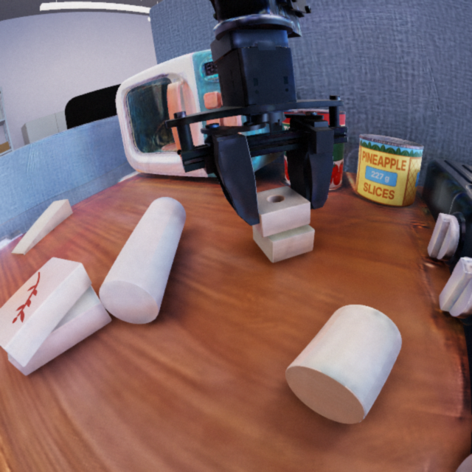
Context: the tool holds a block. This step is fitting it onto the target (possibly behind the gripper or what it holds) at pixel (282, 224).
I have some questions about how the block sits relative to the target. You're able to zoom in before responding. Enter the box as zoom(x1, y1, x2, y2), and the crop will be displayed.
zoom(220, 160, 360, 300)
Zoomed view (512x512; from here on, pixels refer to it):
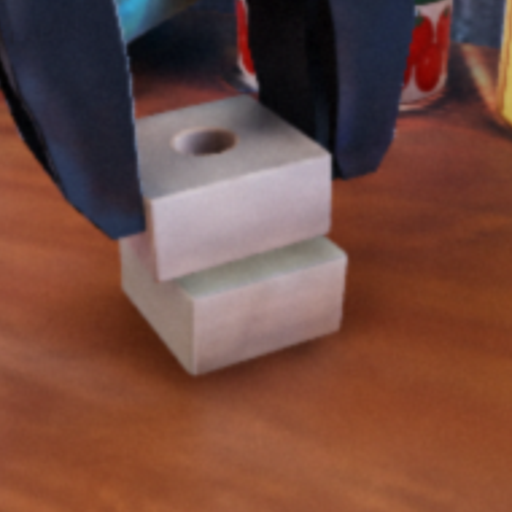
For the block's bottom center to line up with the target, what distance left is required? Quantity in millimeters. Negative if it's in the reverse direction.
-3.5
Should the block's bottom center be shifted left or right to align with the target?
right
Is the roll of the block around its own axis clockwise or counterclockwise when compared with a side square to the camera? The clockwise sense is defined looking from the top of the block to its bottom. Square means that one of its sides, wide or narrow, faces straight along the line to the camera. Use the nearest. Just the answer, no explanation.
counterclockwise
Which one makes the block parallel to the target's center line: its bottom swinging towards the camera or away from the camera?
towards
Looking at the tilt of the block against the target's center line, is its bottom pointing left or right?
right
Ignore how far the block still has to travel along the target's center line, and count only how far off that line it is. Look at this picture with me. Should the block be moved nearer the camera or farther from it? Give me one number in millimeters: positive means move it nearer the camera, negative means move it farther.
+1.7 mm
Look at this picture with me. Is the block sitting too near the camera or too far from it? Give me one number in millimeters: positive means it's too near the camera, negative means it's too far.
-1.7 mm
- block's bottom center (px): (208, 217)
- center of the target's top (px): (229, 234)
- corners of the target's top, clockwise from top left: (114, 216), (259, 182), (351, 254), (189, 299)
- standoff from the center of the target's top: 2.2 mm
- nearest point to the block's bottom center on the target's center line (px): (229, 222)
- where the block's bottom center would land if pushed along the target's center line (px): (208, 228)
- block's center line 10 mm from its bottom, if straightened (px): (208, 164)
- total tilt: 3 degrees
